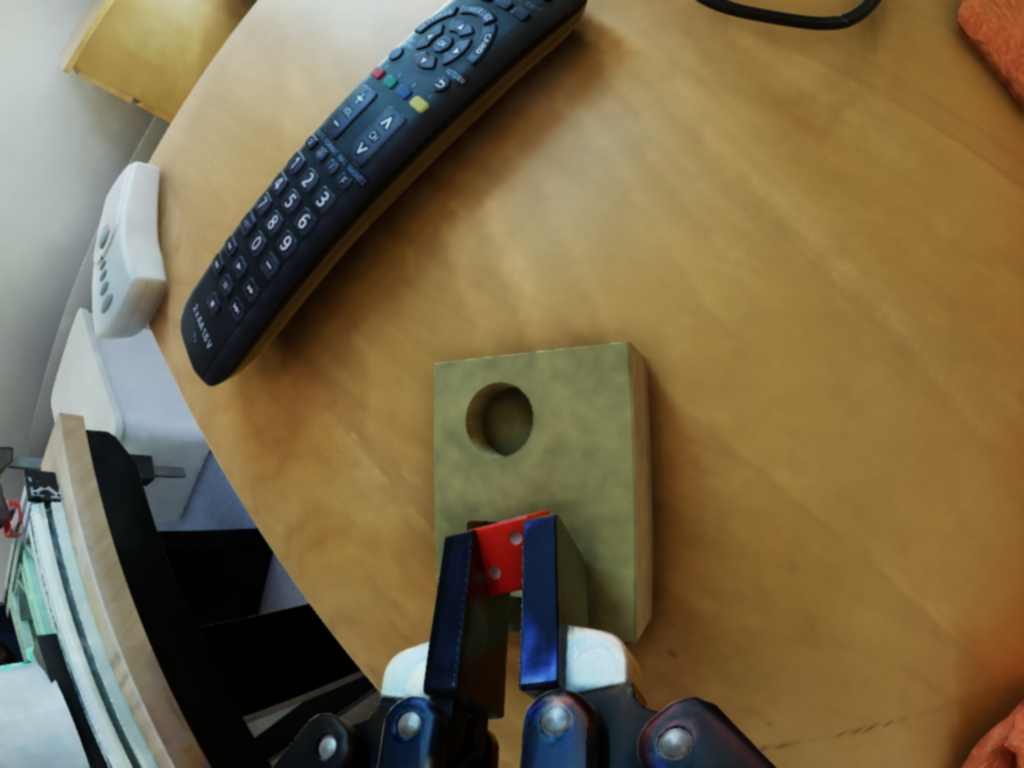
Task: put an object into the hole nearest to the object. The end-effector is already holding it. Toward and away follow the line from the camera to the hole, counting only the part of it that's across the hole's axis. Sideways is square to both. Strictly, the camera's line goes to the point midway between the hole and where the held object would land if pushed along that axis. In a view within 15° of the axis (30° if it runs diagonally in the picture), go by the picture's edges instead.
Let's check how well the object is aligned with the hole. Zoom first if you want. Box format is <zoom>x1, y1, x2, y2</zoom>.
<zoom>420, 440, 640, 660</zoom>
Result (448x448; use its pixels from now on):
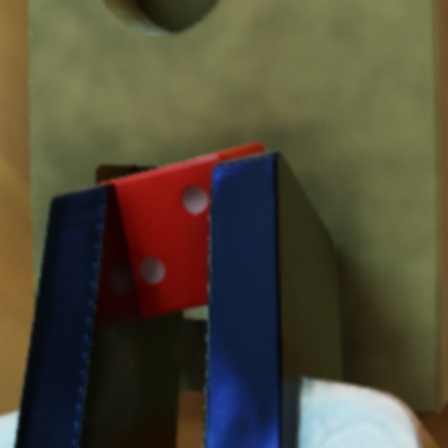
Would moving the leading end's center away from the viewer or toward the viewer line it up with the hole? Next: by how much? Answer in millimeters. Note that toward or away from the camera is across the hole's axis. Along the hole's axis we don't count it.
away, 9.2 mm
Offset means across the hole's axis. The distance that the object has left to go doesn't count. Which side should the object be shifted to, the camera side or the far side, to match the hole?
The far side, 9.2 mm.
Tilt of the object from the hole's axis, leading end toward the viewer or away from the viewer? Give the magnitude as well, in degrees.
away, 4°
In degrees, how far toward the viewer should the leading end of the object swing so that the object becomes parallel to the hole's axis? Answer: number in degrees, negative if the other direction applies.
4
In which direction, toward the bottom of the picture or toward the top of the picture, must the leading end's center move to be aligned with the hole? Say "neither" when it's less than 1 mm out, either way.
neither
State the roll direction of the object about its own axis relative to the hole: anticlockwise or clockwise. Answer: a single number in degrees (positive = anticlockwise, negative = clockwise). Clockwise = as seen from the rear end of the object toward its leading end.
15
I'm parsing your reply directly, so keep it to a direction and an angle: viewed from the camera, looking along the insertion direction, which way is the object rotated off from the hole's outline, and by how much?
counterclockwise 15°
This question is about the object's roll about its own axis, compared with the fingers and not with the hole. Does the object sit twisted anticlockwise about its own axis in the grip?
yes
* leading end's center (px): [220, 218]
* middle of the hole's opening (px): [164, 242]
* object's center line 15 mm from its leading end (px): [175, 238]
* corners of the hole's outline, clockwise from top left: [95, 164], [235, 169], [237, 322], [98, 308]
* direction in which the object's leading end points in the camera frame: [0.34, 0.15, 0.93]
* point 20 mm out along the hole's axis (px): [83, 272]
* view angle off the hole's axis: 28°
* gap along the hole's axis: 2.1 mm
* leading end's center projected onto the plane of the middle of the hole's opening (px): [226, 215]
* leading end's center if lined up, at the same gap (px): [157, 245]
